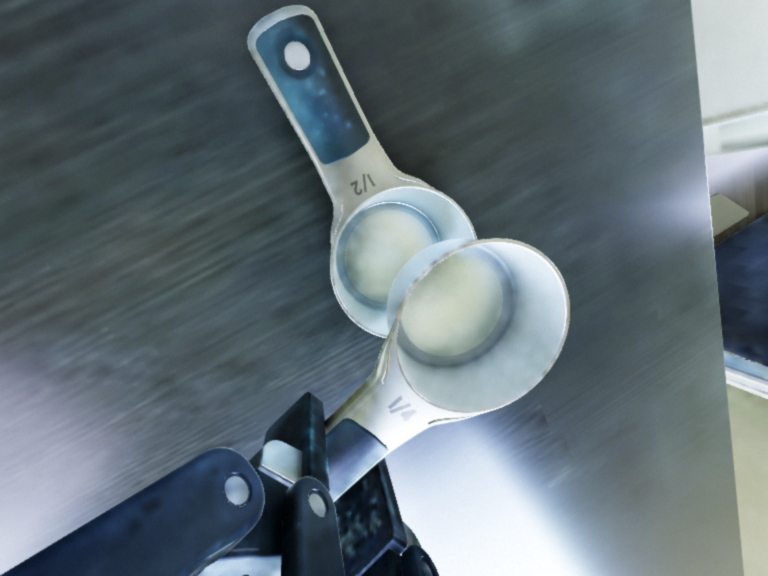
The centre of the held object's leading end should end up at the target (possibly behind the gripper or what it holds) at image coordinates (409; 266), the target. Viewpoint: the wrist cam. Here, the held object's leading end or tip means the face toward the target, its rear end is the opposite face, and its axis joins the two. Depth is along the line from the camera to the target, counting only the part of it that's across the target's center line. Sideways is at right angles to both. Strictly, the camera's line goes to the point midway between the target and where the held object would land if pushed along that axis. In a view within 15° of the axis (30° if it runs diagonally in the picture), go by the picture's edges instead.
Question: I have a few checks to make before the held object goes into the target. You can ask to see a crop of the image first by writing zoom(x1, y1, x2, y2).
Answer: zoom(280, 90, 650, 460)
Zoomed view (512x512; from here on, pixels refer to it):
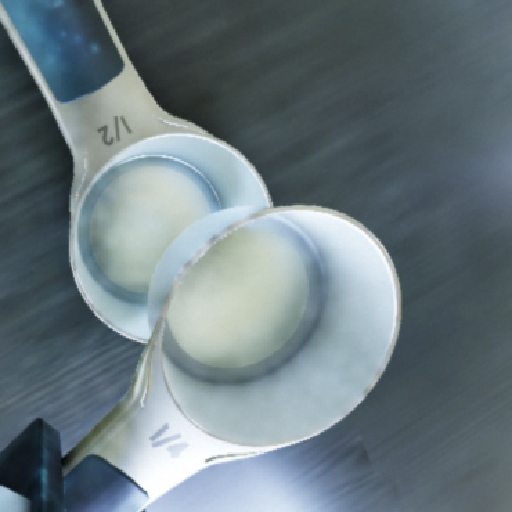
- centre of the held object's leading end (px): (238, 299)
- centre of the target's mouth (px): (179, 244)
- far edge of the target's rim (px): (257, 289)
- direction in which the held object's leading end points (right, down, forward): [-0.17, -0.27, 0.95]
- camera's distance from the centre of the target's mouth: 13.2 cm
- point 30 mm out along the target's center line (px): (215, 262)
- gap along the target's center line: 26 mm
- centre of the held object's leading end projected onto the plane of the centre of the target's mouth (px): (204, 278)
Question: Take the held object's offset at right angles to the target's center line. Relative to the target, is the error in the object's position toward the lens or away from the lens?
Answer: Away from the lens
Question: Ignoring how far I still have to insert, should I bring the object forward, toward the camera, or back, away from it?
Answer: I should bring it forward.
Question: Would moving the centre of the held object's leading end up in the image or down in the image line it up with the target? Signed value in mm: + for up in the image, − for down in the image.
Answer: 6
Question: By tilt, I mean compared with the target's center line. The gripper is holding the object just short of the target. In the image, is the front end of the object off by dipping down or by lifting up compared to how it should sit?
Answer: up
